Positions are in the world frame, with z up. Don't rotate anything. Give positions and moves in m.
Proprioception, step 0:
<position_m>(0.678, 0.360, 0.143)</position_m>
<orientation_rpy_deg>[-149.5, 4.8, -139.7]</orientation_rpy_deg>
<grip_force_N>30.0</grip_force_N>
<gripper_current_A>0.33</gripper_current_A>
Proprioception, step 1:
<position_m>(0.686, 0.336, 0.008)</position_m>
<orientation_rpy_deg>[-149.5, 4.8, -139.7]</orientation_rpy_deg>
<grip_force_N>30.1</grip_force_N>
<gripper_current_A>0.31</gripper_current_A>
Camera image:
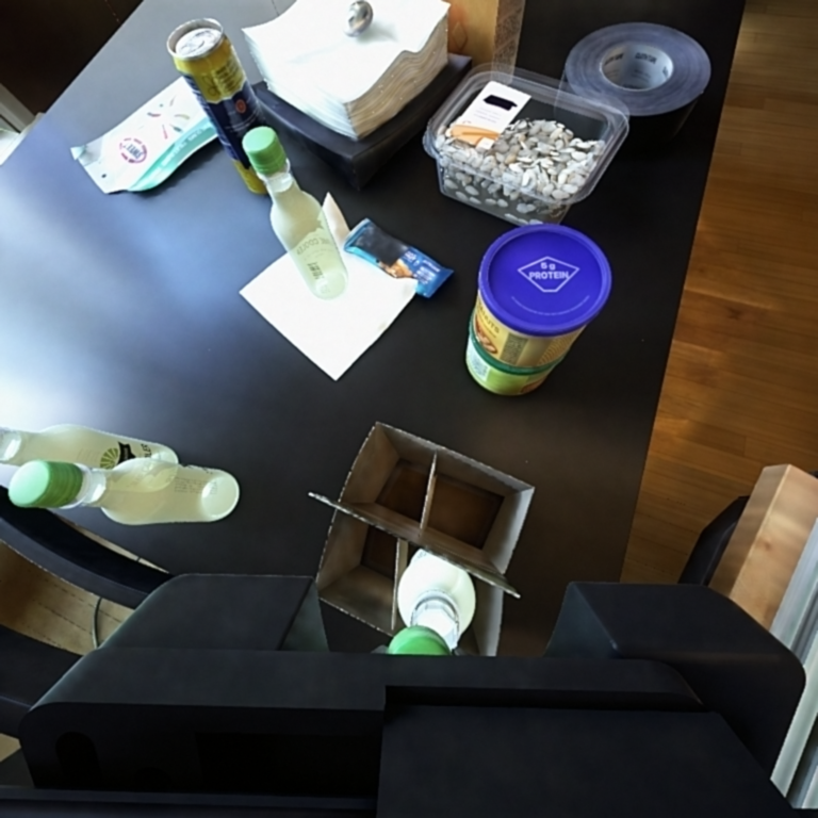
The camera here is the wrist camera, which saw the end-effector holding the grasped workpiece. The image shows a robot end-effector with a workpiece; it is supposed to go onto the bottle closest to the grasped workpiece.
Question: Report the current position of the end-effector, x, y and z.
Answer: (0.686, 0.336, 0.008)
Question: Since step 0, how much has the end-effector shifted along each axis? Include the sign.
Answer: (0.008, -0.024, -0.135)
